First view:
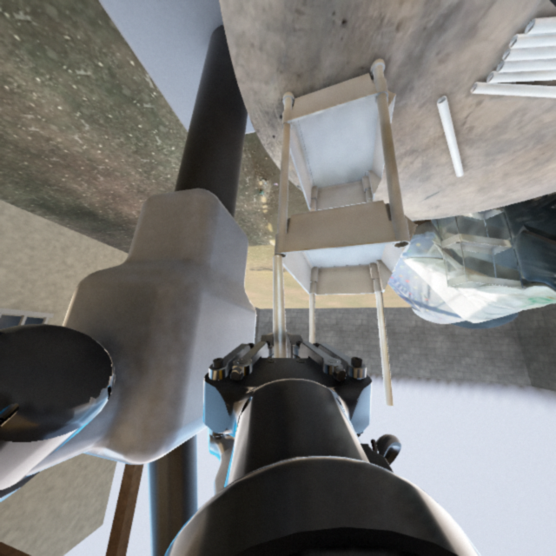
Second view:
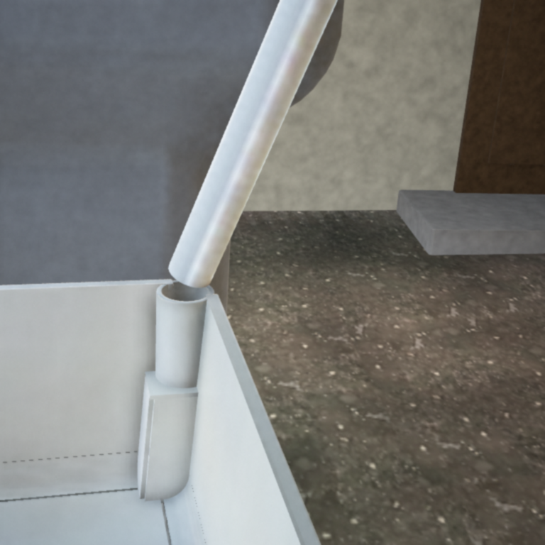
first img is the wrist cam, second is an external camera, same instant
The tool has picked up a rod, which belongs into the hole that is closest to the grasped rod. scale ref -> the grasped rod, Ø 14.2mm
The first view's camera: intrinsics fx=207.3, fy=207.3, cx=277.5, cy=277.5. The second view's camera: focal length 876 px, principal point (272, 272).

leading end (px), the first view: (277, 257)
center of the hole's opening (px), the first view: (280, 255)
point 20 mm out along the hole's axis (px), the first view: (280, 268)
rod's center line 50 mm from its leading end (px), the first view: (278, 286)
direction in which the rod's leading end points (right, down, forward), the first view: [-0.02, -0.80, 0.60]
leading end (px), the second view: (189, 274)
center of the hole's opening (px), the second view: (185, 290)
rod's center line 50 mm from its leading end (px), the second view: (248, 138)
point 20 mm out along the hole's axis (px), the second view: (187, 231)
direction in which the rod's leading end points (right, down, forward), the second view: [-0.39, 0.80, 0.45]
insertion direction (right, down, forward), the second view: [-0.06, 0.92, 0.39]
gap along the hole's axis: 4 mm
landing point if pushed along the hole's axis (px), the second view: (189, 285)
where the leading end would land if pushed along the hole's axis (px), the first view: (277, 255)

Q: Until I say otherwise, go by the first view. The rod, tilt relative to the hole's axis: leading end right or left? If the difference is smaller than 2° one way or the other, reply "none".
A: left

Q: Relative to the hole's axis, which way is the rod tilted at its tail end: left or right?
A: right

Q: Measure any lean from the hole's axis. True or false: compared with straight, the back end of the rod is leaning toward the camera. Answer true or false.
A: true

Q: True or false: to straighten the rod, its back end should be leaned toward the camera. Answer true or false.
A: false
